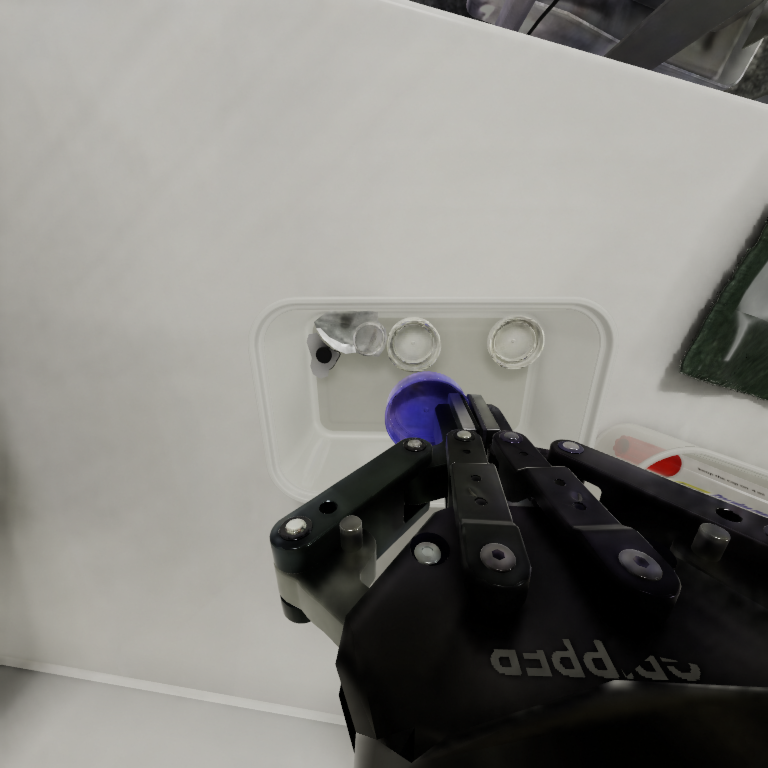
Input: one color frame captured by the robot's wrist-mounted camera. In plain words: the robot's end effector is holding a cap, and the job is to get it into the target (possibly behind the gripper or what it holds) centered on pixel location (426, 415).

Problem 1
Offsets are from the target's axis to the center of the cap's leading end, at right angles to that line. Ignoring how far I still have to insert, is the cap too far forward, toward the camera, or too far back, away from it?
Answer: It's too far forward.

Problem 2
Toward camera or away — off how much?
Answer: 5.3 mm toward the camera.

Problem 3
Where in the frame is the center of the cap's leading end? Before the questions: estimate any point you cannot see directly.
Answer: [426, 408]

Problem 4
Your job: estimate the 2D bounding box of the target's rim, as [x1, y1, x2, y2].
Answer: [247, 303, 623, 506]

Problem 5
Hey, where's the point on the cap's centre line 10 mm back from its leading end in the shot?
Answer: [427, 418]

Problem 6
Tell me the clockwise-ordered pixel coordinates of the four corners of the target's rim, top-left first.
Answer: [247, 304], [623, 303], [573, 506], [277, 500]

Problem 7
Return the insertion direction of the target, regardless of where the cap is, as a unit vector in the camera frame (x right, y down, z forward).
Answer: [0.04, -0.37, 0.93]

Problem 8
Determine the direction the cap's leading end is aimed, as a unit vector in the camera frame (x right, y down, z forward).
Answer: [0.03, -0.37, 0.93]

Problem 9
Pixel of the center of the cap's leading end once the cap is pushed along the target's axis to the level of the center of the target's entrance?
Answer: [425, 405]
